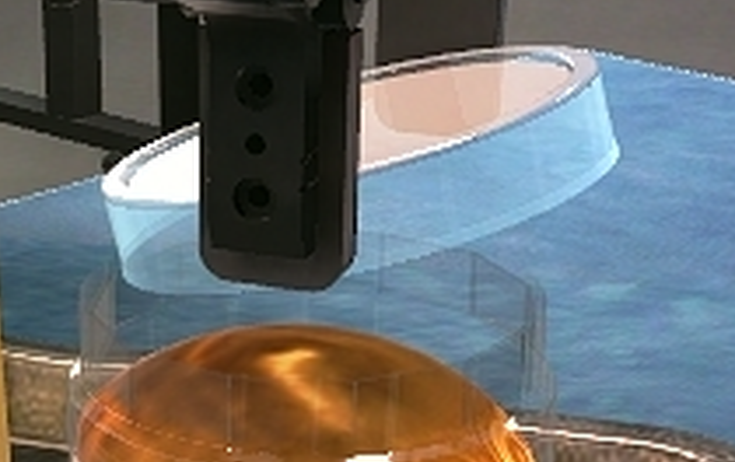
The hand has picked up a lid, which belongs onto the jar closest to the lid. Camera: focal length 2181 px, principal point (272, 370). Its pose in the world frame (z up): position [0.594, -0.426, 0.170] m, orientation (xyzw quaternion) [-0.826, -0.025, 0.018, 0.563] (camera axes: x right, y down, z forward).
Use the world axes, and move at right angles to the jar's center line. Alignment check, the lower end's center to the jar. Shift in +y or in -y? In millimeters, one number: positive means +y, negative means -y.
2.3
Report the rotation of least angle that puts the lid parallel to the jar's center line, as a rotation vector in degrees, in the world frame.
[4, 15, 0]
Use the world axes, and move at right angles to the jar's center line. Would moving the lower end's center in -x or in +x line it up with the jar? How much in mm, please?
-x, 8.9 mm
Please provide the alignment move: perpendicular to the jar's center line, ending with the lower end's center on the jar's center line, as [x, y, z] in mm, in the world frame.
[-8.9, 2.3, 0.0]
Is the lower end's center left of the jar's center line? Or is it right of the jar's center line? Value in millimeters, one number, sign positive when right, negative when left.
8.8
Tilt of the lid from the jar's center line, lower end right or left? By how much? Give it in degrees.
Right, 14°
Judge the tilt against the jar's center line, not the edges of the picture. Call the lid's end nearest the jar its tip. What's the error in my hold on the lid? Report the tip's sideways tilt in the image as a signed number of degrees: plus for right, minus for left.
14°
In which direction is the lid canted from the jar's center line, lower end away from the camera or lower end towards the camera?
Towards
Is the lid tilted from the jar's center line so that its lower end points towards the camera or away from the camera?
Towards
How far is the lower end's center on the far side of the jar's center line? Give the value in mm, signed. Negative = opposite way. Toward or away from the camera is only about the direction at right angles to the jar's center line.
-2.5
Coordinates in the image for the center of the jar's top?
(313, 298)
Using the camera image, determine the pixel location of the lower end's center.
(367, 205)
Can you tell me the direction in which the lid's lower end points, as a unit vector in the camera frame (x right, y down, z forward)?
[0.25, 0.93, 0.28]
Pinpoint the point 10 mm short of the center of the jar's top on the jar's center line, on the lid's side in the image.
(313, 241)
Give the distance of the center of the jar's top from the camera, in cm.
36.8 cm
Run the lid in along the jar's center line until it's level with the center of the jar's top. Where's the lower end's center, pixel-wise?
(365, 303)
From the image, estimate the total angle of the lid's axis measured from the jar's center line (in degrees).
15°
